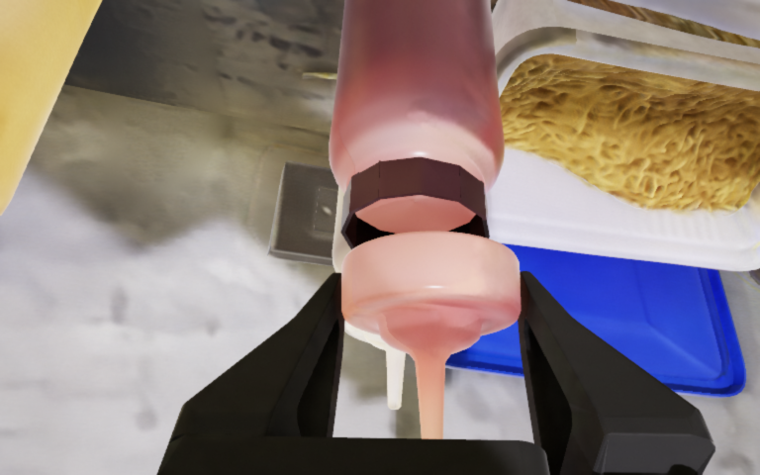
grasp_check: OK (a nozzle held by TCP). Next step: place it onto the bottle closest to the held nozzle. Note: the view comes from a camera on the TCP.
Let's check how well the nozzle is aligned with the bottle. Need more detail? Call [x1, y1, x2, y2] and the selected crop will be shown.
[130, 25, 580, 475]
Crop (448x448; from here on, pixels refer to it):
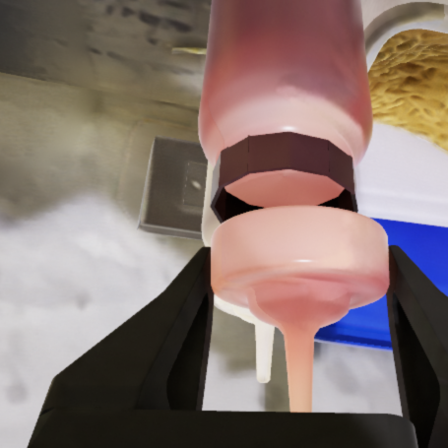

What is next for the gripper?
Swing the nozzle's back end 8 degrees nearer to the camera, pivoting on its leading end. Shift the nozzle 4 mm to the left and 11 mm further from the camera. Then slide it straight on.

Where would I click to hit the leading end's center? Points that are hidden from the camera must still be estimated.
(298, 239)

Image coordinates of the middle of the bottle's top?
(284, 209)

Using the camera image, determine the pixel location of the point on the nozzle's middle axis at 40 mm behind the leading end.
(300, 373)

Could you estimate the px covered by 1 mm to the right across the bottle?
2.9

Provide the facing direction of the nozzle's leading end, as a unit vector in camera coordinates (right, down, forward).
[0.02, -0.92, 0.38]

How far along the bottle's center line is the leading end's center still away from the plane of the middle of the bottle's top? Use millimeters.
17 mm

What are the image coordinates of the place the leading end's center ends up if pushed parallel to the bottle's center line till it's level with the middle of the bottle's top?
(297, 192)

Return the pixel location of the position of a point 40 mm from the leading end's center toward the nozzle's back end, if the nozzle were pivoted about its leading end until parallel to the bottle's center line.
(299, 369)
